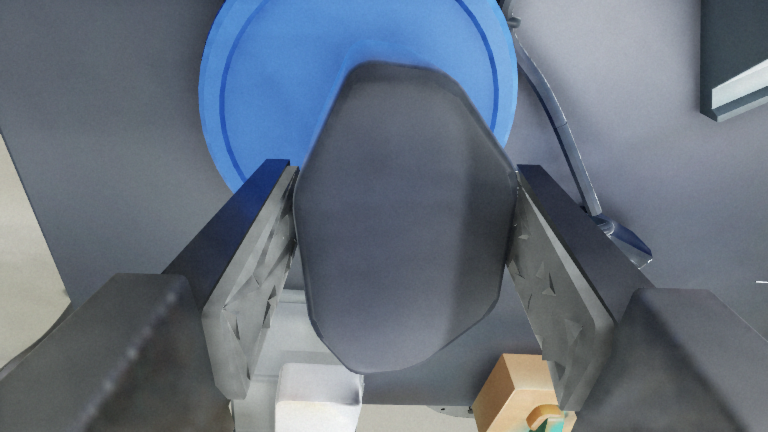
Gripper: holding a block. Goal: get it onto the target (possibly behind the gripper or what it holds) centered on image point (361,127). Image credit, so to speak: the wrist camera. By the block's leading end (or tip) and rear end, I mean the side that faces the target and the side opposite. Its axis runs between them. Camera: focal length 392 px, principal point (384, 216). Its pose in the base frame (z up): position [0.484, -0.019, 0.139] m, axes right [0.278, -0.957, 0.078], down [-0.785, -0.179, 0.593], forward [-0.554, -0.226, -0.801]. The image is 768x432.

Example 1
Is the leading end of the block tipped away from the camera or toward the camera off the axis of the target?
Away

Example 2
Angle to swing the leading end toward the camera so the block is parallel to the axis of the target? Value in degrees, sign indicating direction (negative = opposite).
10

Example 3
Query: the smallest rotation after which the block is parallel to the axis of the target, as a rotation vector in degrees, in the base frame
[3, -9, 0]

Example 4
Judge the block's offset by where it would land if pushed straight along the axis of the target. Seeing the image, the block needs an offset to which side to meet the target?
The left

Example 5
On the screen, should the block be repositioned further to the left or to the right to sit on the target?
It should be repositioned further to the left.

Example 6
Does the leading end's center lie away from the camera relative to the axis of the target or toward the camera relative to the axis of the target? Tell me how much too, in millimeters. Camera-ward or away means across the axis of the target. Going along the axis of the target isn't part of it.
0.0 mm

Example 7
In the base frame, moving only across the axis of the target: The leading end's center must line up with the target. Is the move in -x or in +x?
-x

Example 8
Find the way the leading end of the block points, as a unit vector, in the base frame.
[-0.16, -0.06, -0.99]

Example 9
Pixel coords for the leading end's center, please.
(388, 166)

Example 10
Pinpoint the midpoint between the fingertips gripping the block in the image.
(400, 201)

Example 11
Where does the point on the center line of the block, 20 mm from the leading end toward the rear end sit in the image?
(396, 200)

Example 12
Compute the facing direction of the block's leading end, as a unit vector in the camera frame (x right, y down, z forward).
[-0.07, -0.45, 0.89]

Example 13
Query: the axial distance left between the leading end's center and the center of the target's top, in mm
25.7

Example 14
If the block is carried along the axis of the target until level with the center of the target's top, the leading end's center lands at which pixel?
(381, 125)
